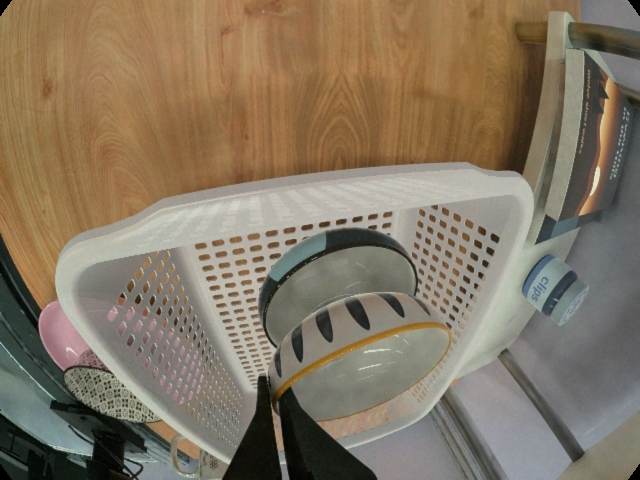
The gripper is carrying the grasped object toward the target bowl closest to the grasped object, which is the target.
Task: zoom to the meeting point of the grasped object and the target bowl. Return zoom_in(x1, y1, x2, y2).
zoom_in(170, 170, 440, 440)
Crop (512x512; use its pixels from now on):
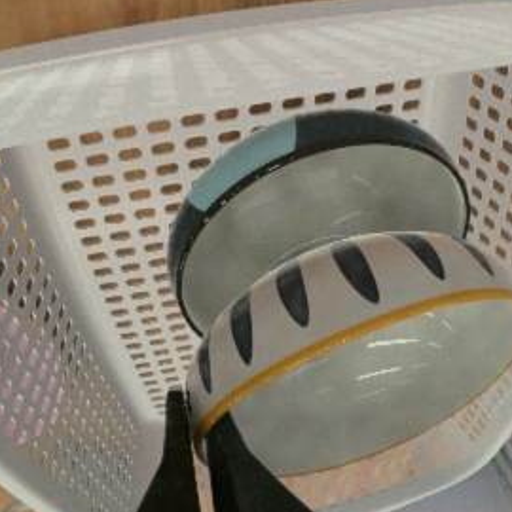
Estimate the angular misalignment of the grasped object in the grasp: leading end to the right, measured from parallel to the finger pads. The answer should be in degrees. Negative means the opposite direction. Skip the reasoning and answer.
-4
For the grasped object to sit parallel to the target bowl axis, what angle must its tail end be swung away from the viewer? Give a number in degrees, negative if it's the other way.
-4
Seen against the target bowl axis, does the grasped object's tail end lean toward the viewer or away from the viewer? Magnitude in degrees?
Away, 4°
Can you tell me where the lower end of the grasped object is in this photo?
x=321, y=283
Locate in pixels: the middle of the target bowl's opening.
x=334, y=271
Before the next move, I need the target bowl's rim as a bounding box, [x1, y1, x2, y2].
[182, 146, 466, 359]
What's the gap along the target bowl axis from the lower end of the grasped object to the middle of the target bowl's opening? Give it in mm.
3.2 mm
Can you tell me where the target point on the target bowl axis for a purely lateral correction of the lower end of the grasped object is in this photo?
x=337, y=277
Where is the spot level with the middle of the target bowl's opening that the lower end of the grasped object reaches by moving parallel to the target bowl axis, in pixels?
x=318, y=277
